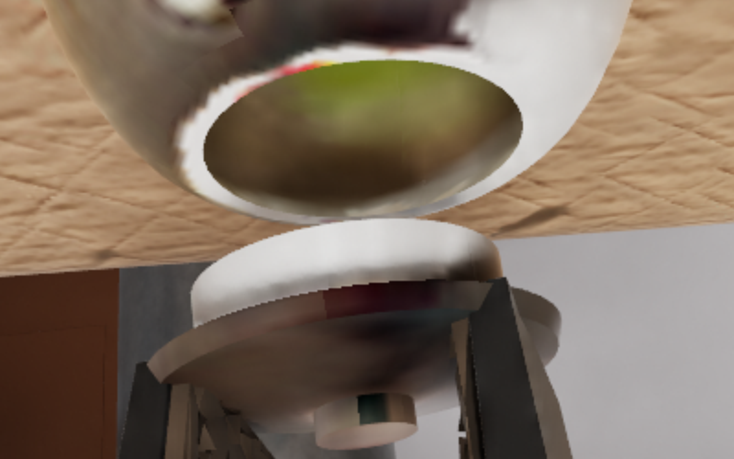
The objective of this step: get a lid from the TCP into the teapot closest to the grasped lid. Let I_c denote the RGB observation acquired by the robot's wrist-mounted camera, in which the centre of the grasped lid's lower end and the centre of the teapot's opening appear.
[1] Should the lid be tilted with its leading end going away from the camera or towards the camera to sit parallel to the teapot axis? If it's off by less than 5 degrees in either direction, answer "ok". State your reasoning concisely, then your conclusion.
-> Leading end at (347, 283)
10 mm back along its center line: (358, 368)
If it were straight, that would be at (355, 368)
The difference has a component of 0.7 px away from the camera
At about 2.78 px/mm, that's 0.7 / 2.78 = 0.3 mm
Its rear end leans asin(0.3 / 10) = 2° that way, so its leading end points towards the camera
So: ok

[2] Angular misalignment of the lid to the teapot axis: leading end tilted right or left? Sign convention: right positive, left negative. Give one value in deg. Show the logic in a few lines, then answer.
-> Leading end at (347, 283)
10 mm back along its center line: (358, 368)
If it were straight, that would be at (355, 368)
The difference has a component of 3.1 px right
At about 9.12 px/mm, that's 3.1 / 9.12 = 0.3 mm
Its rear end leans asin(0.3 / 10) = 2° that way, so its leading end points left
So: -2

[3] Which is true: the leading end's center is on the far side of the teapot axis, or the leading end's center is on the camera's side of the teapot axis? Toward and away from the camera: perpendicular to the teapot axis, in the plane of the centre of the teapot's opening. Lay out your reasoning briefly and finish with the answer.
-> Leading end at (347, 283), teapot at (365, 147)
Gap along the axis ≈ 18.4 mm
Pushed straight in, it lands at (334, 142)
Its miss has a component of 8.1 px towards the camera
Scale that way ≈ 3.92 px/mm
Offset = 8.1 / 3.92 = 2.1 mm
So: Camera's side

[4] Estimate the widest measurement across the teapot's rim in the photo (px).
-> 320 px

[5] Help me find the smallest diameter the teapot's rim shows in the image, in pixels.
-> 155 px

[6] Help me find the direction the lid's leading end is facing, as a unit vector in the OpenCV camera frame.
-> [-0.15, -0.88, 0.45]
